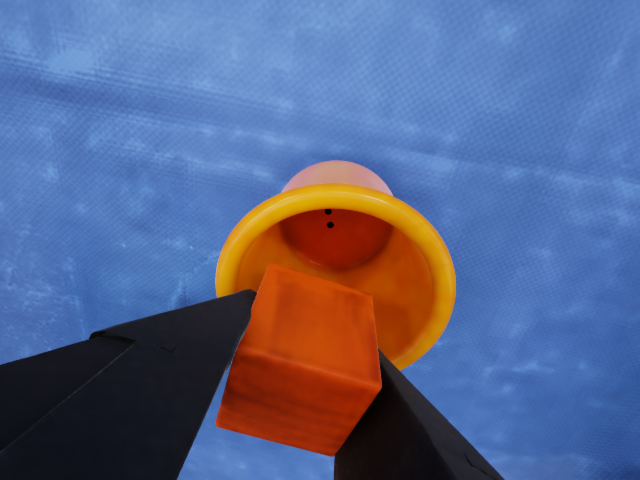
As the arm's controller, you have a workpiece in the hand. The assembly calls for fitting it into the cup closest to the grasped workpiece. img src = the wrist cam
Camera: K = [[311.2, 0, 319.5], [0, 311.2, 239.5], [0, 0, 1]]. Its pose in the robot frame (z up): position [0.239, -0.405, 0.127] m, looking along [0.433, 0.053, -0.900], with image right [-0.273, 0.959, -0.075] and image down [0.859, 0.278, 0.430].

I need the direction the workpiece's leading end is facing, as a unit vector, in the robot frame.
[-0.06, -0.02, -1.00]
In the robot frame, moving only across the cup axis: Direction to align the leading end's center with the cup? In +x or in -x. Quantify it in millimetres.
-x, 4.4 mm
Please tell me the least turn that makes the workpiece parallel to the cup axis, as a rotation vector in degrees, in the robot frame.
[1, -4, 0]
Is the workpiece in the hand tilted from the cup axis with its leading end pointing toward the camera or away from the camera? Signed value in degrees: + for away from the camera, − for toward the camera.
-4
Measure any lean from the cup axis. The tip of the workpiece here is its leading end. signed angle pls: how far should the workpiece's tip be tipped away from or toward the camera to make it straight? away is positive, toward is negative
+4°
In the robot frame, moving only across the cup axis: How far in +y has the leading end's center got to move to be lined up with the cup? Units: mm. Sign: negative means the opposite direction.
5.8
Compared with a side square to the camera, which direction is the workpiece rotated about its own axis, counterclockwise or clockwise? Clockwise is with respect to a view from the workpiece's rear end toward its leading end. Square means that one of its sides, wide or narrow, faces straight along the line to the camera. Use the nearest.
clockwise
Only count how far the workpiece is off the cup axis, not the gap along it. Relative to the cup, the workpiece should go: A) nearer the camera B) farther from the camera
A
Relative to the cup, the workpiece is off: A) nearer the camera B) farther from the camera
B
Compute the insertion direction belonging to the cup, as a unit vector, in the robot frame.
[0.00, 0.00, -1.00]
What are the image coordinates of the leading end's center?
(306, 314)
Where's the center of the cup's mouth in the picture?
(334, 303)
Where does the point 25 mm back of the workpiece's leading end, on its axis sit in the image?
(291, 409)
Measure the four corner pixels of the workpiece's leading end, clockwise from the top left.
(269, 260), (373, 292), (337, 358), (248, 333)
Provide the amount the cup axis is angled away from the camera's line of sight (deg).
37 degrees
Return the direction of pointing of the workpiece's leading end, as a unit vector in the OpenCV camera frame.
[0.07, -0.49, 0.87]
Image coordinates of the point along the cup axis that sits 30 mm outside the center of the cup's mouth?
(327, 416)
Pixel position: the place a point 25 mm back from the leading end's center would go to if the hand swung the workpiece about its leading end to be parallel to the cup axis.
(291, 403)
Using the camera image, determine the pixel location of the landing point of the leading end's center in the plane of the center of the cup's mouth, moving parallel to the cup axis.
(307, 311)
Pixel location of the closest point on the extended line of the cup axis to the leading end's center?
(333, 306)
